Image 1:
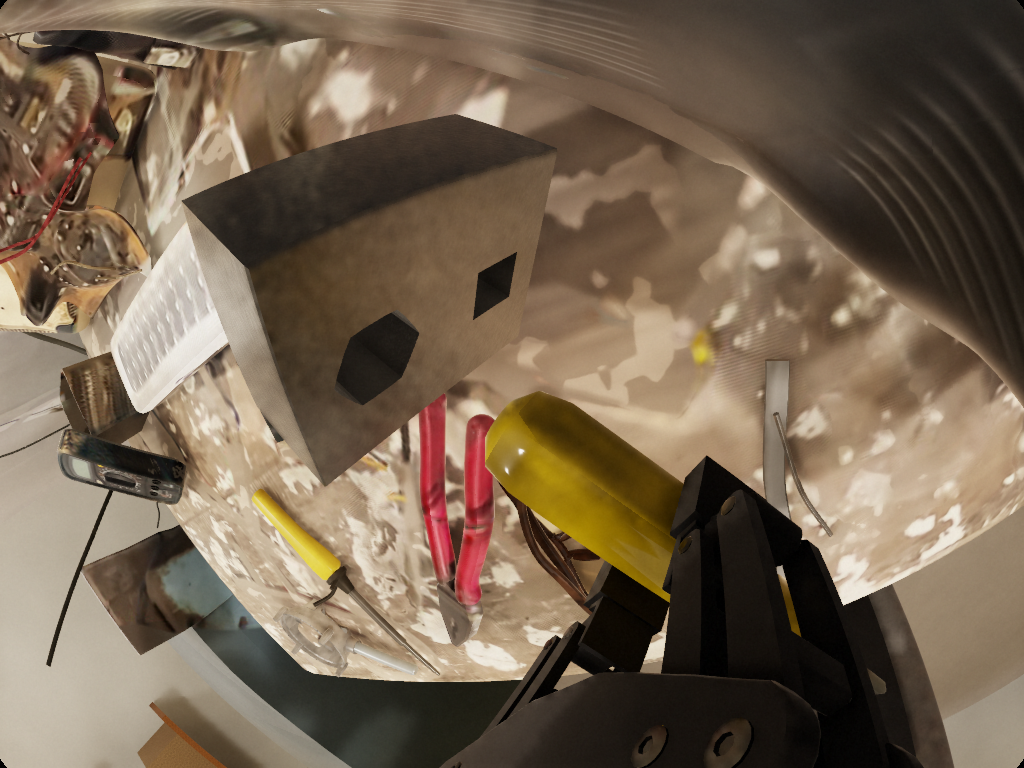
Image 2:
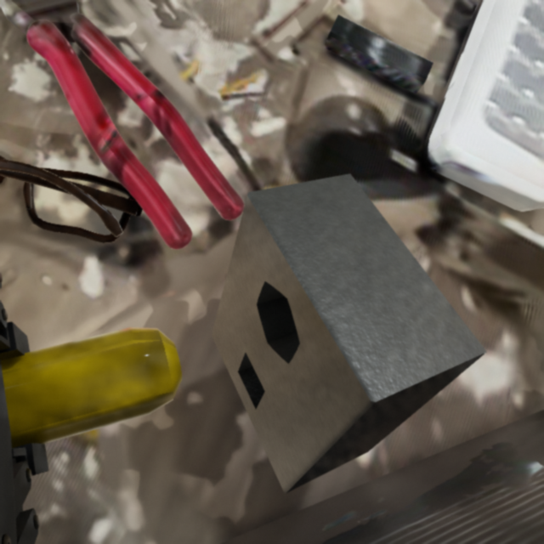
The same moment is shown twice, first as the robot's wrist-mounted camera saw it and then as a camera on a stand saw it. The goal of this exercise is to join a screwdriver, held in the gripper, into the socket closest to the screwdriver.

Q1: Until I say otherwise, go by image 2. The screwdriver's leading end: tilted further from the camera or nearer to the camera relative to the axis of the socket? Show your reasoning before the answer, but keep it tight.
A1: If it were straight, the screwdriver would be seen about 78° from end-on
It's seen about 85° from end-on
Its back end leans 85 - 78 = 7° further from the camera, so its leading end points nearer to the camera
Final answer: nearer

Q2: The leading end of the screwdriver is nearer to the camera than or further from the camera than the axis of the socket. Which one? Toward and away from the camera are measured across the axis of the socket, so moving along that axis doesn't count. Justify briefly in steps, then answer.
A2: Image 2: leading end at (177, 361), socket at (276, 322)
Image 1: leading end at (500, 419), socket at (378, 359)
Let g be the gap along the axis, d the offset away from image 2's camera, and s the offset downward in image 2
s ≈ 2.0 mm
In image 2 it looks 33.4 mm out along the axis: 0.91 g + 0.42 d = 33.4
In image 1 it looks -6.9 mm across the axis (down is positive): -0.6 d - 0.8 s = -6.9
Solving: g = 32.6 mm, d = 8.8 mm
Final answer: further

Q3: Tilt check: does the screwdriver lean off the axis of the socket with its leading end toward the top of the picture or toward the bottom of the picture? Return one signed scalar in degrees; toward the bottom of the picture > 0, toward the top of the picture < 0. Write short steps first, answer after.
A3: Leading end at (177, 361)
30 mm back along its center line: (77, 386)
If it were straight, that would be at (78, 393)
The difference has a component of 7.9 px toward the top of the picture
At about 3.44 px/mm, that's 7.9 / 3.44 = 2.3 mm
Its back end leans asin(2.3 / 30) = 4° that way, so its leading end points toward the bottom of the picture
Final answer: 4

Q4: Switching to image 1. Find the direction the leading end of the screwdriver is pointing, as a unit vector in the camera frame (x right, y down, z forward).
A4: [-0.80, -0.57, 0.18]

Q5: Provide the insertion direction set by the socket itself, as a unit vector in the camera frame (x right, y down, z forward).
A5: [-0.77, -0.55, 0.32]

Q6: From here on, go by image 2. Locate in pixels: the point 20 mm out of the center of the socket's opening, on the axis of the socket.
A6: (221, 340)

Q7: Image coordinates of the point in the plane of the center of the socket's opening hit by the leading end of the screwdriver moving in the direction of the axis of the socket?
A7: (268, 331)

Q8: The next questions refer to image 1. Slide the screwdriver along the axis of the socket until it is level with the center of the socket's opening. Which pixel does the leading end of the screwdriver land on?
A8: (405, 347)
